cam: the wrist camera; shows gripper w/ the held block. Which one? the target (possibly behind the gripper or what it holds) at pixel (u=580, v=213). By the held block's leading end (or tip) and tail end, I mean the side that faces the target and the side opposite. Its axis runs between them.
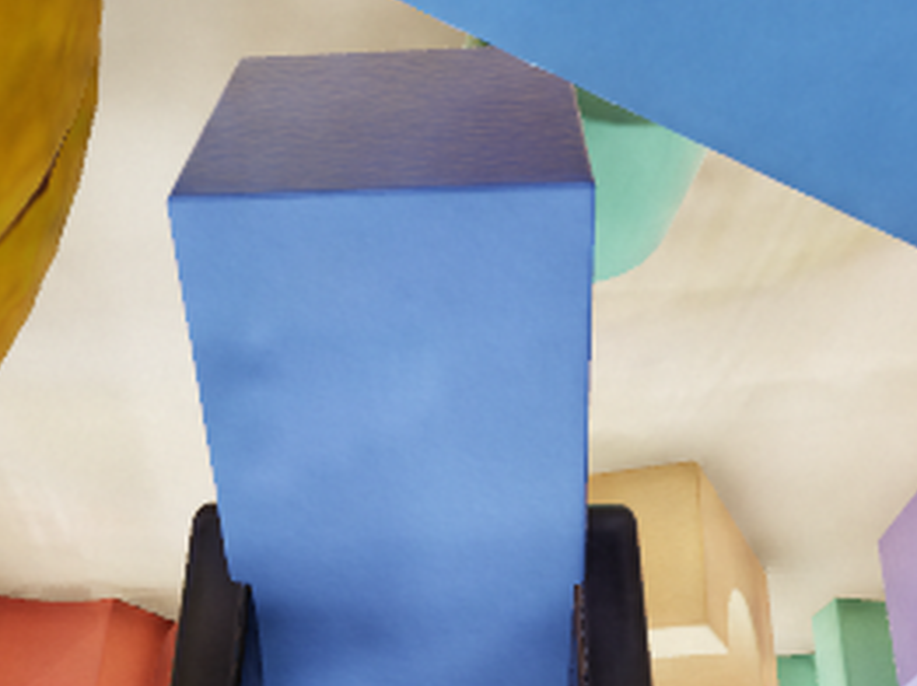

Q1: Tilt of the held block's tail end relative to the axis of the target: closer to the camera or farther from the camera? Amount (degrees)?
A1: 27° closer
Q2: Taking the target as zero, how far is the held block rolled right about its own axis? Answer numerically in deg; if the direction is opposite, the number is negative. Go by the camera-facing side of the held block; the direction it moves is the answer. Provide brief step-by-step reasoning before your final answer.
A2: Across its leading end, its midline runs from [275, 341] to [562, 333]
Matched to the target, that would run from [274, 319] to [559, 354]
So it's rolled about 10° left
=> -10
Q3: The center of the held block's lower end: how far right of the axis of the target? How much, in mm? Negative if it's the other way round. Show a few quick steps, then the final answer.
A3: Leading end at [417, 337], target at [580, 213]
Gap along the axis ≈ 21.9 mm
Pushed straight on, it lands at [426, 200]
Its miss has a component of 154.1 px left
Scale that way ≈ 7.33 px/mm
Offset = 154.1 / 7.33 = 21.0 mm
=> -21.0
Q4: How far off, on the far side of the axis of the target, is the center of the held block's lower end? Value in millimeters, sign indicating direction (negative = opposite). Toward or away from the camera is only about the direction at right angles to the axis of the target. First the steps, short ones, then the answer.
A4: Leading end at [417, 337], target at [580, 213]
Gap along the axis ≈ 21.9 mm
Pushed straight on, it lands at [426, 200]
Its miss has a component of 10.1 px closer to the camera
Scale that way ≈ 4.53 px/mm
Offset = 10.1 / 4.53 = 2.2 mm
=> -2.2
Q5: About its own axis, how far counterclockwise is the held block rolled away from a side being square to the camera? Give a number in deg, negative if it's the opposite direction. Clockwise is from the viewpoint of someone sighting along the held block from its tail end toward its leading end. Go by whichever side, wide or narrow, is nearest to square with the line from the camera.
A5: 6
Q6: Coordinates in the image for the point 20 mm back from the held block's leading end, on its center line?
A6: [412, 428]
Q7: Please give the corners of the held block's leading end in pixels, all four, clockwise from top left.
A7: [237, 55], [566, 41], [558, 558], [305, 562]
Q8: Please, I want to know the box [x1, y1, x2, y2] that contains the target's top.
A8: [519, 126, 657, 286]
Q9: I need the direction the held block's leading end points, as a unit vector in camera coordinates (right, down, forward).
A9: [0.04, -0.53, 0.85]
